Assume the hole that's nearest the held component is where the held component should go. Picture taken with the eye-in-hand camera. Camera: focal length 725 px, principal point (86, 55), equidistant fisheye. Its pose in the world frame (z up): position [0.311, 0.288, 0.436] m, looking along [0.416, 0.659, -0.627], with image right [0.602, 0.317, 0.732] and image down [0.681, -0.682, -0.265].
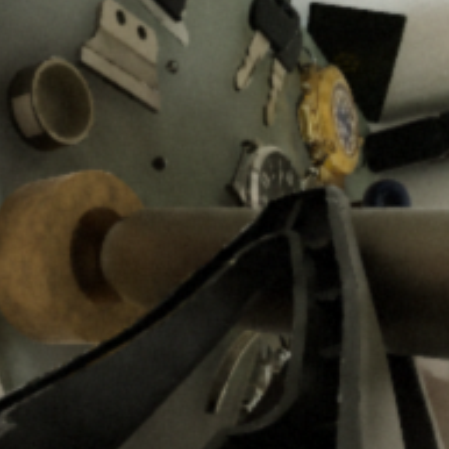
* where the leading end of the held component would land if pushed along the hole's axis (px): (113, 257)
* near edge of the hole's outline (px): (70, 260)
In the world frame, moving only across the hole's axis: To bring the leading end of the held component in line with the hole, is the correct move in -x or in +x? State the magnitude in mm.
2.7 mm -x
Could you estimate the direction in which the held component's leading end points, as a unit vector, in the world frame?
[0.13, 0.28, -0.95]
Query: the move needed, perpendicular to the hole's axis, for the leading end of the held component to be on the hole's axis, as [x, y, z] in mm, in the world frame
[-2.7, -1.3, 0.0]
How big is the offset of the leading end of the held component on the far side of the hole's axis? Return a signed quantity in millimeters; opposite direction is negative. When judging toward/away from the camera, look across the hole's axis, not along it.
2.9
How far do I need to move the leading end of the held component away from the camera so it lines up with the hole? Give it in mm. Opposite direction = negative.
-2.9
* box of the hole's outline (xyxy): [69, 206, 137, 306]
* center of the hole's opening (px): (105, 256)
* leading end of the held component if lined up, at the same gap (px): (125, 253)
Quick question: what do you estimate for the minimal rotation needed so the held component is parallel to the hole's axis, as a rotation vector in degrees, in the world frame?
[-16, 8, 0]
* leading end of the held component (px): (134, 255)
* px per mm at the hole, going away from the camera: 2.8
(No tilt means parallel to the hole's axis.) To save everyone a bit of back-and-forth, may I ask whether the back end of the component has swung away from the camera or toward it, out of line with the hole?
Toward
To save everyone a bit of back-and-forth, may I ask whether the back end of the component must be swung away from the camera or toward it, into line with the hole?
Away
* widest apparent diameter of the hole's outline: 101 px
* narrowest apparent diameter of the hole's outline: 67 px
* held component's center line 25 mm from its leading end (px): (205, 264)
